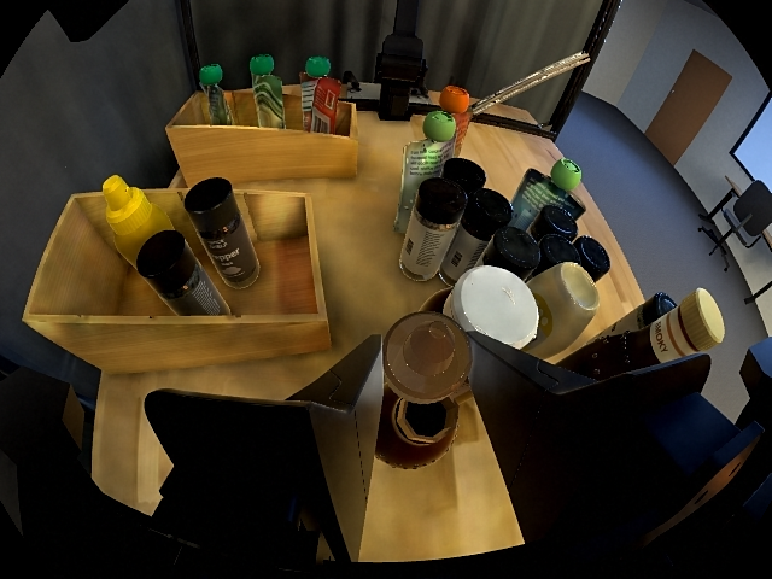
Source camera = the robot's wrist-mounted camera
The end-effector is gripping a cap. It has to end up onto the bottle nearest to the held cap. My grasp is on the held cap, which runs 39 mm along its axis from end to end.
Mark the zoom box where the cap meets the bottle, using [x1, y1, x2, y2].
[290, 250, 520, 480]
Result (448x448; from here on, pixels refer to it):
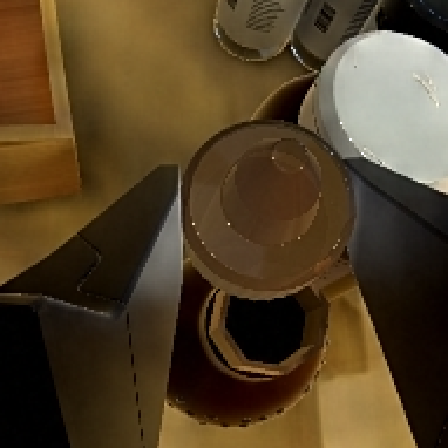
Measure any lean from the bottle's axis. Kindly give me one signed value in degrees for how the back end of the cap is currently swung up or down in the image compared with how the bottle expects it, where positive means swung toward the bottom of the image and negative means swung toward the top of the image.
+4°
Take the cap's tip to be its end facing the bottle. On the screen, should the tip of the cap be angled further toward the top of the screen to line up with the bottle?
No
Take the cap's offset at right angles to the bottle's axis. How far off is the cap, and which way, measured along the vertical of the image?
16.2 mm toward the top
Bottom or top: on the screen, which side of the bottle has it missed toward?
top
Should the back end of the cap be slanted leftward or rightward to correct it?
It should be slanted rightward.
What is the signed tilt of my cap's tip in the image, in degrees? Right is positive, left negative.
8°
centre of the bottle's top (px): [275, 316]
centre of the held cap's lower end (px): [259, 222]
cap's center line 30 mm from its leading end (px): [280, 175]
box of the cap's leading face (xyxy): [179, 147, 337, 301]
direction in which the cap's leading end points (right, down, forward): [0.02, 0.45, 0.89]
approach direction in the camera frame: [-0.12, 0.50, 0.86]
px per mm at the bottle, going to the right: 4.6
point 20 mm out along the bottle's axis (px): [303, 301]
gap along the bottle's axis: 16.7 mm
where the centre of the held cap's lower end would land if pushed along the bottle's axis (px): [242, 243]
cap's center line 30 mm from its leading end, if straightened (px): [306, 163]
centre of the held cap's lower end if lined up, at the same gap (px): [298, 304]
